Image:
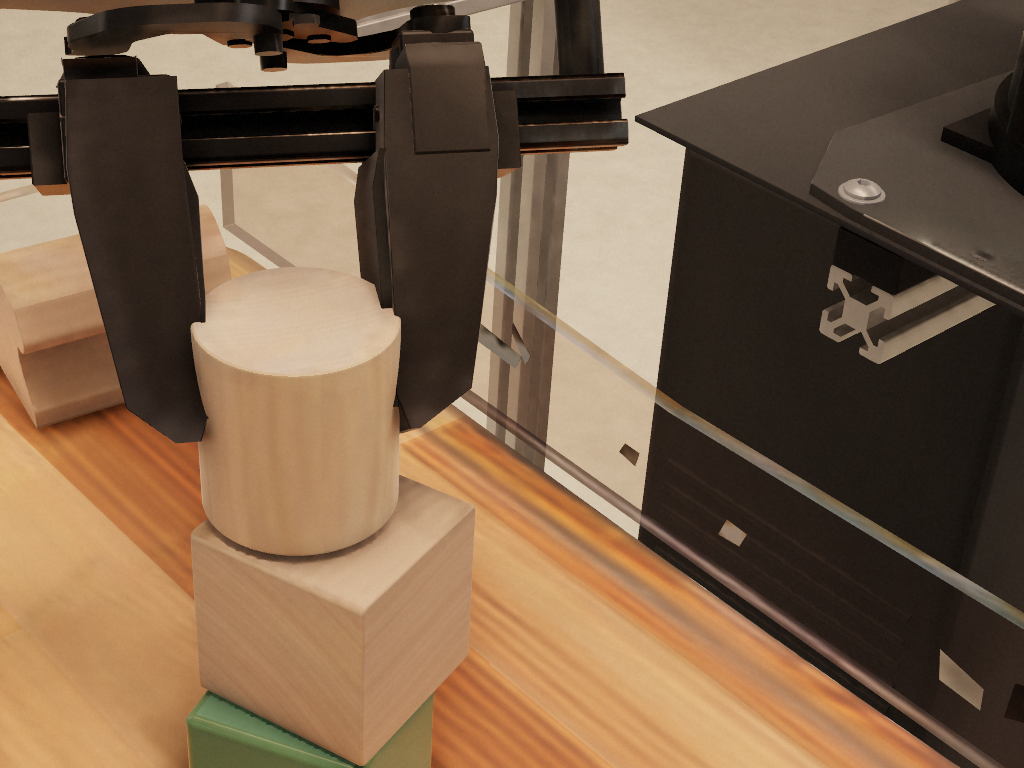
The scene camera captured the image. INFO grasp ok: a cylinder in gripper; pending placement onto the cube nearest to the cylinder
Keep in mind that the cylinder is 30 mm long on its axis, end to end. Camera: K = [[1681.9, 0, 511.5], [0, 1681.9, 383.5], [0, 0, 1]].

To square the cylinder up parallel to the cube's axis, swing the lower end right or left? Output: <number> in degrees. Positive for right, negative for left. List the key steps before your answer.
Lower end at x=300, y=495
20 mm back along its center line: x=297, y=379
If it were straight, that would be at x=298, y=378
The difference has a component of 1.0 px left
At about 7.35 px/mm, that's 1.0 / 7.35 = 0.1 mm
Its upper end leans asin(0.1 / 20) = 0° that way
Answer: 0
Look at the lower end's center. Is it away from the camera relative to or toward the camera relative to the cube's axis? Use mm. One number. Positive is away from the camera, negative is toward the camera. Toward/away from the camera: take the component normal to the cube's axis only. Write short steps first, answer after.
Lower end at x=300, y=495, cube at x=335, y=516
Gap along the axis ≈ 1.2 mm
Pushed straight on, it lands at x=301, y=502
Its miss has a component of 15.3 px away from the camera
Scale that way ≈ 4.26 px/mm
Offset = 15.3 / 4.26 = 3.6 mm
Answer: 3.6
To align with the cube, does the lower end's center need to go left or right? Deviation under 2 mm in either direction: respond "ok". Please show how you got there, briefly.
Lower end at x=300, y=495, cube at x=335, y=516
Gap along the axis ≈ 1.2 mm
Pushed straight on, it lands at x=301, y=502
Its miss has a component of 34.5 px left
Scale that way ≈ 7.02 px/mm
Offset = 34.5 / 7.02 = 4.9 mm
Answer: Right
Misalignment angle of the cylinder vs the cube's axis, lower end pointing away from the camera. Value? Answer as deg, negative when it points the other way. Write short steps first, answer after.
If it were straight, the cylinder would be seen about 53° from end-on
It's seen about 53° from end-on
Its upper end leans 53 - 53 = 0°
Answer: 0
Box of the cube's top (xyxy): [187, 434, 478, 611]
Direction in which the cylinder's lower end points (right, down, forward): [-0.05, 0.83, 0.55]
